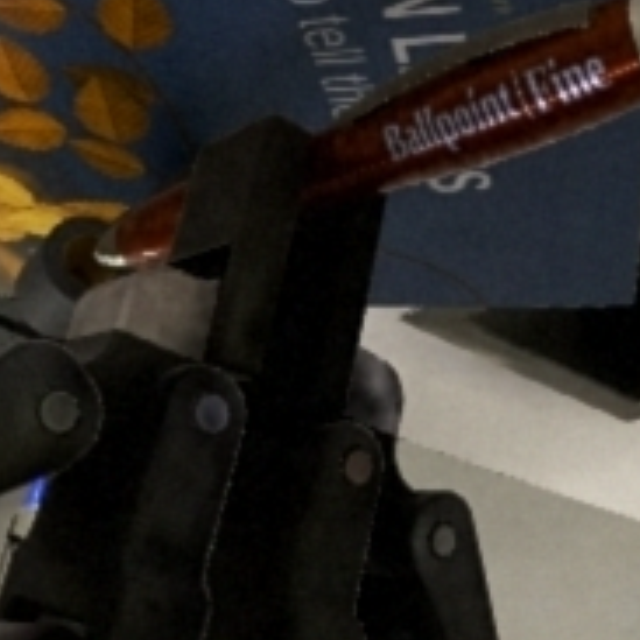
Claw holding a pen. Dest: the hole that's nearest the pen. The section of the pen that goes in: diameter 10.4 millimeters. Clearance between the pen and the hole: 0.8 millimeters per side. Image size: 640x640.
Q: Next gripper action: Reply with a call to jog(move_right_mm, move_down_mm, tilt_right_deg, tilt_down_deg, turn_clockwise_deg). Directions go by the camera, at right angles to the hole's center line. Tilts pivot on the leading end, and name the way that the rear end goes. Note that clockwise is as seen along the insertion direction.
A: jog(1.0, -2.4, -7, -10, 0)
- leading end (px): (102, 253)
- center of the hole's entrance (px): (90, 260)
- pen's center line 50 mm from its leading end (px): (238, 202)
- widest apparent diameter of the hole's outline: 55 px
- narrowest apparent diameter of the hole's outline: 47 px
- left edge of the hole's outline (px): (64, 256)
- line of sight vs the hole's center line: 28.1 degrees
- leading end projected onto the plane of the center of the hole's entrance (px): (86, 270)
